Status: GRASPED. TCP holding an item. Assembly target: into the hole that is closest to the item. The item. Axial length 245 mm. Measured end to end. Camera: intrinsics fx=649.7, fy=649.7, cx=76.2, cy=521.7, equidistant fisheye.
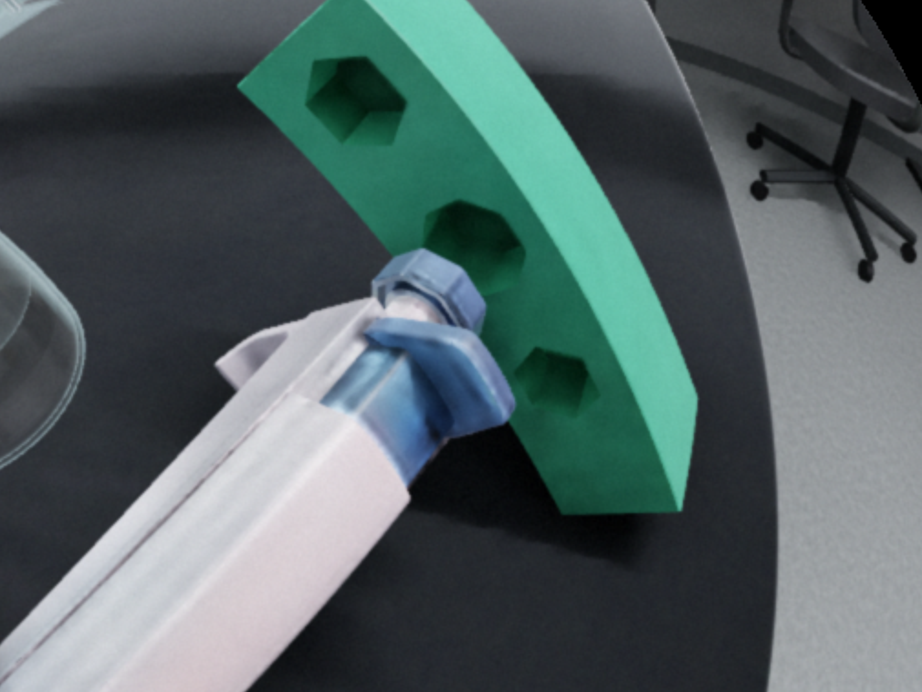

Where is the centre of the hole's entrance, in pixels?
(472, 249)
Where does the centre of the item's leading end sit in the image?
(439, 293)
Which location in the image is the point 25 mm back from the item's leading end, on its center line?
(355, 396)
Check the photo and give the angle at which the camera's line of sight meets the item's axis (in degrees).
51.7
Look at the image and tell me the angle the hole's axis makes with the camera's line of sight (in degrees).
38.0
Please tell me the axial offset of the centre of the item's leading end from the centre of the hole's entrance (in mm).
16
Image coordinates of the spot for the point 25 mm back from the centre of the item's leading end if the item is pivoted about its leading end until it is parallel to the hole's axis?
(383, 400)
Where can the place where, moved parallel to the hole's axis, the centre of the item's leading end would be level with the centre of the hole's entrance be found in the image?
(464, 241)
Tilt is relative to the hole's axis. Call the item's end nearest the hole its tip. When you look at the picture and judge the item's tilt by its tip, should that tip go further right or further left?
The tip should go further left.
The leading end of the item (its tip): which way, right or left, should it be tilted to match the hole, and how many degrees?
Left, 8.8°
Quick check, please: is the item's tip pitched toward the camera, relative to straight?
Yes
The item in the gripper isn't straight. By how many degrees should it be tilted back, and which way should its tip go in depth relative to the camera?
8.3°, tip away from the camera
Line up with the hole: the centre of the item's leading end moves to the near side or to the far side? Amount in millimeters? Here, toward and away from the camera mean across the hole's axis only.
1 mm to the far side
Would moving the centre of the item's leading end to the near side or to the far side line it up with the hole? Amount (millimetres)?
1 mm to the far side
